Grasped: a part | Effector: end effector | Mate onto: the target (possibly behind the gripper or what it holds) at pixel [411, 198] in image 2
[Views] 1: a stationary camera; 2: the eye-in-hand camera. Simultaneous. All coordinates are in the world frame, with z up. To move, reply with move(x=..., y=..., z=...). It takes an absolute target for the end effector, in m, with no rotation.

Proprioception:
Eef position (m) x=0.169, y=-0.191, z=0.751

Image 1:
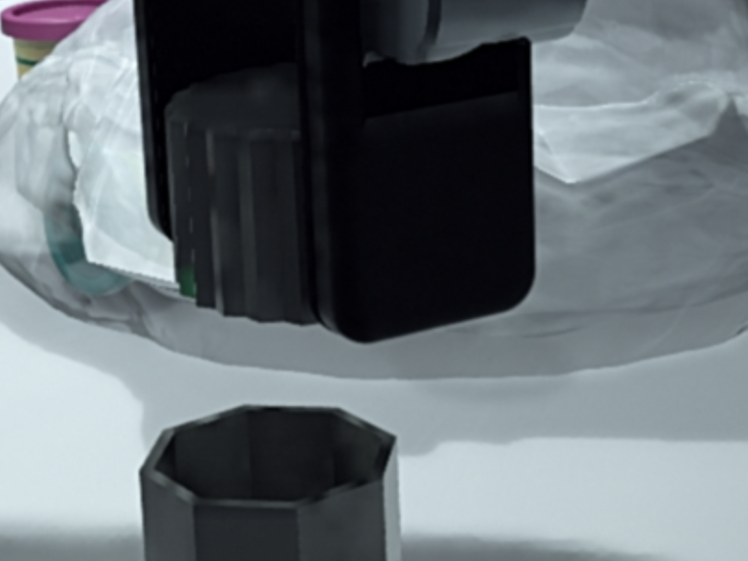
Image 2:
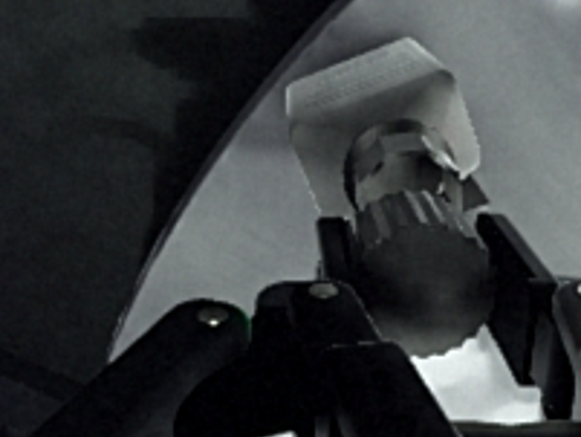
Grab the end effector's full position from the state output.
x=0.169, y=-0.191, z=0.751
